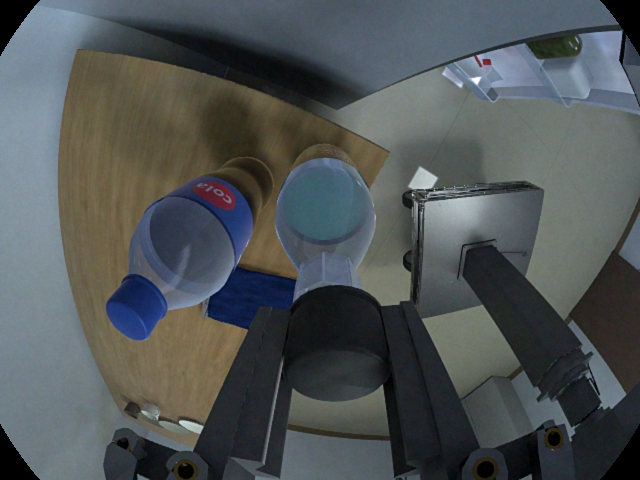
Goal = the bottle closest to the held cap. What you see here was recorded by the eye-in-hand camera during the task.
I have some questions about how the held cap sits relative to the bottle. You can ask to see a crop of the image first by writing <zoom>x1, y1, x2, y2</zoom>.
<zoom>220, 220, 420, 420</zoom>
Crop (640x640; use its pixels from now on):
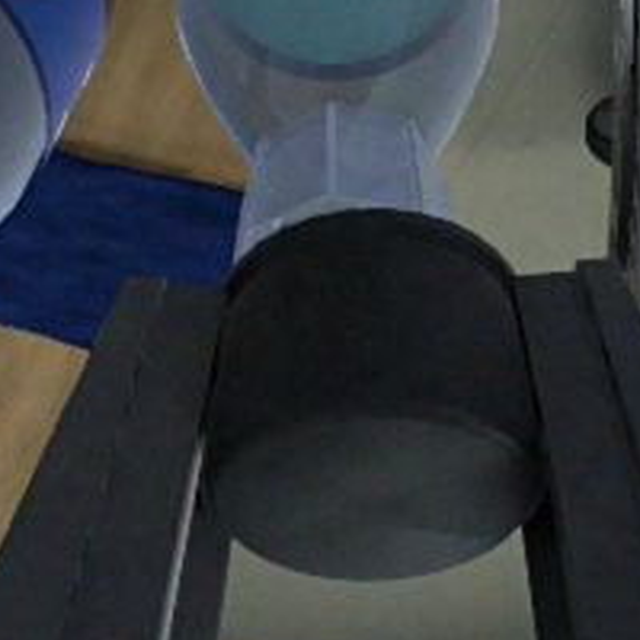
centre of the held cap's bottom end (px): (370, 331)
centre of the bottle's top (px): (344, 287)
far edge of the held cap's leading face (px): (372, 426)
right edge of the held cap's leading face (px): (525, 322)
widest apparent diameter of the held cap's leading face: 313 px
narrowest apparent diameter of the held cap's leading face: 217 px
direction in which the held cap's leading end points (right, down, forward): [0.02, -0.45, 0.89]
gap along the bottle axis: 1.0 cm
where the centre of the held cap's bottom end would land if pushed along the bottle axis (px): (366, 276)
